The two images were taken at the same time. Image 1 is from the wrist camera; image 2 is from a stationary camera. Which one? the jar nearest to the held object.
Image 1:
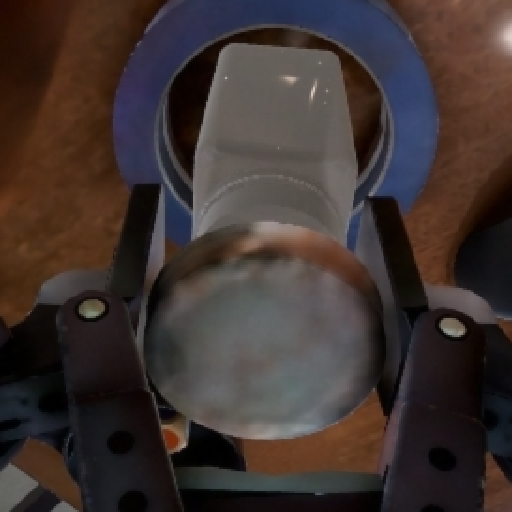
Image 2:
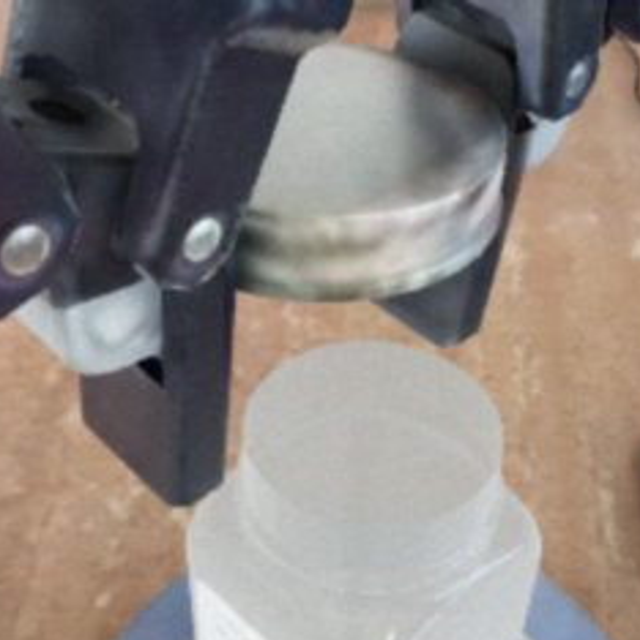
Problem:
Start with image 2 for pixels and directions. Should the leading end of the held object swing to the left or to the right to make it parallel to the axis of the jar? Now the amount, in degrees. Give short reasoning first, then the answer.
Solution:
Leading end at (318, 195)
10 mm back along its center line: (319, 121)
If it were straight, that would be at (319, 122)
The difference has a component of 0.1 px to the right
At about 8.55 px/mm, that's 0.1 / 8.55 = 0.0 mm
Its tail end leans asin(0.0 / 10) = 0° that way
Answer: 0°
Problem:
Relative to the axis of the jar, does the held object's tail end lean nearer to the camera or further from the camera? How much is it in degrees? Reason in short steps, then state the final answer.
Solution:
If it were straight, the held object would be seen about 58° from end-on
It's seen about 59° from end-on
Its tail end leans 59 - 58 = 1° further from the camera, so its leading end points nearer to the camera
Answer: 1° further
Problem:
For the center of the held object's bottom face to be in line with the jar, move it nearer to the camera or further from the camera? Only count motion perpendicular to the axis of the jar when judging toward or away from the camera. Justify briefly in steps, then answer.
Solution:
Image 2: leading end at (318, 195), jar at (374, 424)
Image 1: leading end at (263, 320), jar at (267, 270)
Let g be the gap along the axis, d the offset away from image 2's camera, and s the offset to the right in image 2
s ≈ -8.8 mm
In image 2 it looks 27.7 mm out along the axis: 0.72 g + 0.7 d + 0.03 s = 27.7
In image 1 it looks 9.7 mm out along the axis: 0.59 g - 0.53 d + 0.61 s = 9.7
Solving: g = 31.9 mm, d = 7.1 mm
Answer: nearer
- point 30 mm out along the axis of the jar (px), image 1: (264, 356)
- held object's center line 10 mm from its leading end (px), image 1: (262, 356)
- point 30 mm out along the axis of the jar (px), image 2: (388, 246)
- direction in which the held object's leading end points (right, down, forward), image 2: [-0.05, 0.75, 0.66]
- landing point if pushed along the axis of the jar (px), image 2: (313, 387)
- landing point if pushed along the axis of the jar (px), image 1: (267, 231)
